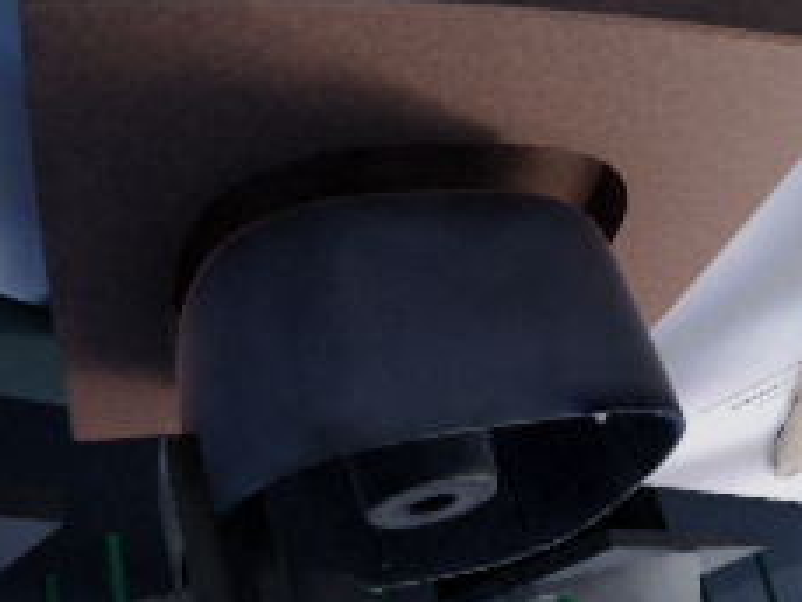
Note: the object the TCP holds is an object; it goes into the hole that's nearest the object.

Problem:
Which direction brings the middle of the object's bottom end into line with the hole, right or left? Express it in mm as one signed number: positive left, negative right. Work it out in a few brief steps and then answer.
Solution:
Leading end at [380, 310], hole at [395, 287]
Gap along the axis ≈ 4.1 mm
Pushed straight in, it lands at [376, 291]
Its miss has a component of 19.6 px left
Scale that way ≈ 5.17 px/mm
Offset = 19.6 / 5.17 = 3.8 mm
Answer: -3.8
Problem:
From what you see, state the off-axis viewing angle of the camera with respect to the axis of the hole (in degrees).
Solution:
61°
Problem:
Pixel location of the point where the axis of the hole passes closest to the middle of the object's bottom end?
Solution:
[399, 305]
